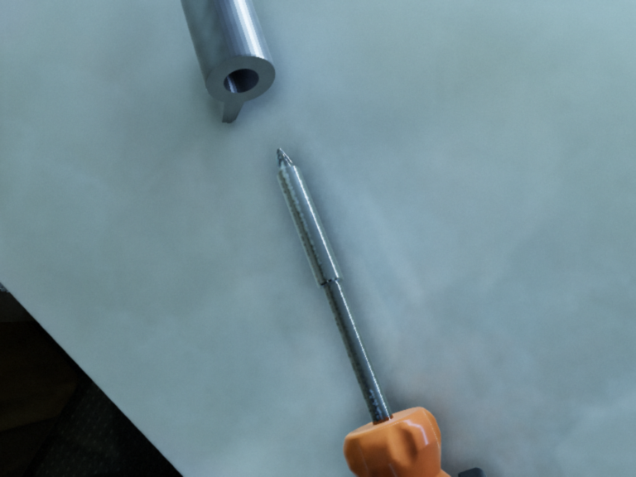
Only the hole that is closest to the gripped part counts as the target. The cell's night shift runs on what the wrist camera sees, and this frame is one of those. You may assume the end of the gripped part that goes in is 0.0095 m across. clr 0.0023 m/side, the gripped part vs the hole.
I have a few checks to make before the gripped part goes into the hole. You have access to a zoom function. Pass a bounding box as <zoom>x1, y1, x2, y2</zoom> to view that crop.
<zoom>150, 30, 380, 260</zoom>
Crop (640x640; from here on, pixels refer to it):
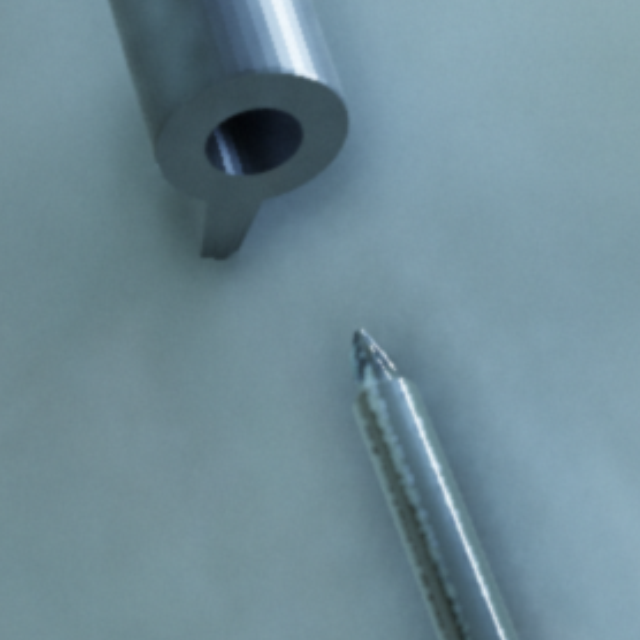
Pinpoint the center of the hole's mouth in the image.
(254, 143)
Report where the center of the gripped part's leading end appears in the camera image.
(358, 331)
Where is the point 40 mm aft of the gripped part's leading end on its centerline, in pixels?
(455, 581)
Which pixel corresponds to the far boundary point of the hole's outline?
(264, 172)
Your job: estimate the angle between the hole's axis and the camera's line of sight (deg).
54°
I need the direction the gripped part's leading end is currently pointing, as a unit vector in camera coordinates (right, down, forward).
[-0.34, -0.87, 0.34]
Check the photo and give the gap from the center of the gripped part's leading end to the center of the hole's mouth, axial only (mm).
28.7 mm
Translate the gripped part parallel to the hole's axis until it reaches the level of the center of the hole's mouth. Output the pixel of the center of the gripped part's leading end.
(302, 160)
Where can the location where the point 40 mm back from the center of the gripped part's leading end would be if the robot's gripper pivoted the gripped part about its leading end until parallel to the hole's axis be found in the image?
(445, 595)
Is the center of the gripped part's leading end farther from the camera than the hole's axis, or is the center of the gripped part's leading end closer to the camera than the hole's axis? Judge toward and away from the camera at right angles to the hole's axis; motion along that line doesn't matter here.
Farther
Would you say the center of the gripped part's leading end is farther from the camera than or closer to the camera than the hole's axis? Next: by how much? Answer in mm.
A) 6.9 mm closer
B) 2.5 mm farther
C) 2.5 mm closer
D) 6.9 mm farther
D
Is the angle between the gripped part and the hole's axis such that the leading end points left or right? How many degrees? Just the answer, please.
Left, 3°
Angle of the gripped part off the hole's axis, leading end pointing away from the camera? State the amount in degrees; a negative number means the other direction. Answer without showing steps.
7
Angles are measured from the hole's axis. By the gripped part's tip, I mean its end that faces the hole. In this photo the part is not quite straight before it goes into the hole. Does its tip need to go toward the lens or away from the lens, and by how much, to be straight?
Toward the lens, 7°
